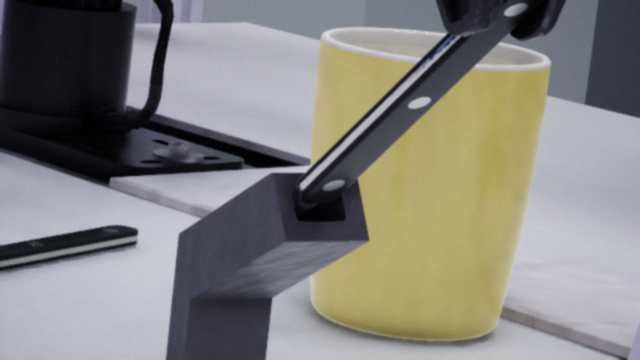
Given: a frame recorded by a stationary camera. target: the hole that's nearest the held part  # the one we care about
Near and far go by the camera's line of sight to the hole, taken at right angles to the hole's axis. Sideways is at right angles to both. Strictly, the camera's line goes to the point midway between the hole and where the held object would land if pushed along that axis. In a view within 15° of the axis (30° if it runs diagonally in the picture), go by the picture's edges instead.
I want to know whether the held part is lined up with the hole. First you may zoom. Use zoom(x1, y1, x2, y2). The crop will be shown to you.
zoom(220, 100, 380, 260)
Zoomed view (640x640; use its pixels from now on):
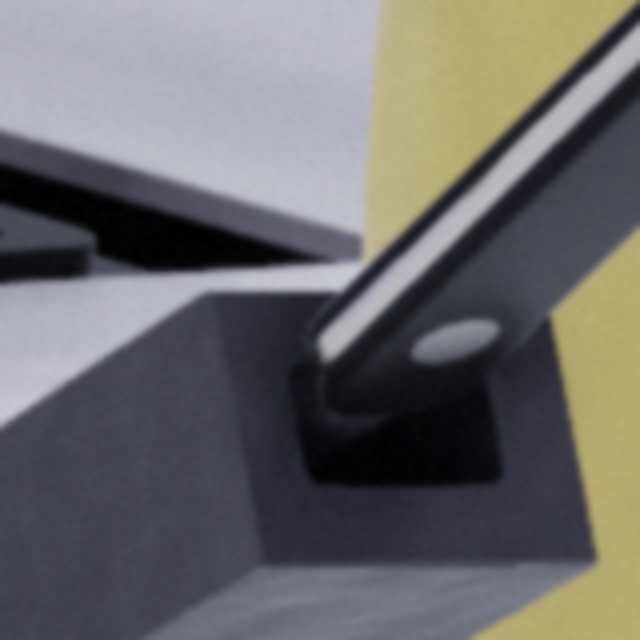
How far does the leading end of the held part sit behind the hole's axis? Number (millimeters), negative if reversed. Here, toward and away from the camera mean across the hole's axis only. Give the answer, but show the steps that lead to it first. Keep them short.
Leading end at [357, 388], hole at [396, 424]
Gap along the axis ≈ 0.5 mm
Pushed straight in, it lands at [354, 391]
Its miss has a component of 18.2 px toward the viewer
Scale that way ≈ 11.24 px/mm
Offset = 18.2 / 11.24 = 1.6 mm
=> -1.6
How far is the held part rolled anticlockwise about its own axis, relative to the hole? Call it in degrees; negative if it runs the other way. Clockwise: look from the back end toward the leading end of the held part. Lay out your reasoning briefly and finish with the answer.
Across its leading end, its midline runs from [346, 354] to [369, 423]
Matched to the hole, that would run from [347, 354] to [367, 423]
So it's rolled about 2° anticlockwise
=> 2
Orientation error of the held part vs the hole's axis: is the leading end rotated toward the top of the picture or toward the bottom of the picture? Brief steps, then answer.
Leading end at [357, 388]
30 mm back along its center line: [569, 182]
If it were straight, that would be at [583, 246]
The difference has a component of 61.1 px toward the top of the picture
At about 14.64 px/mm, that's 61.1 / 14.64 = 4.2 mm
Its back end leans asin(4.2 / 30) = 8° that way, so its leading end points toward the bottom of the picture
=> down
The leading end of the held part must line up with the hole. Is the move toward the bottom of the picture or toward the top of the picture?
down
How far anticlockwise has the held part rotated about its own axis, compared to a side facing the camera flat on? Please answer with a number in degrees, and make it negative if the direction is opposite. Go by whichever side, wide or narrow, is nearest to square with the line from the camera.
-33
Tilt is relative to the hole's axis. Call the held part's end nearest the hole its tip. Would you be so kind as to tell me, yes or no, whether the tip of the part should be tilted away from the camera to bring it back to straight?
Yes
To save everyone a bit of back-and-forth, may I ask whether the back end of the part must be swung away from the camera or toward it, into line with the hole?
Toward
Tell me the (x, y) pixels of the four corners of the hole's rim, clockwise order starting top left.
[284, 361], [483, 361], [507, 486], [307, 487]
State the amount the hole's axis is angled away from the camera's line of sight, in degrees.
38
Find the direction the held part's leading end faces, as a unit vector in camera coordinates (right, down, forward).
[-0.49, 0.47, 0.73]
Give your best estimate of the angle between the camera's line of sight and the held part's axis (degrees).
42
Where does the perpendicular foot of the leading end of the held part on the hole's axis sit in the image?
[399, 421]
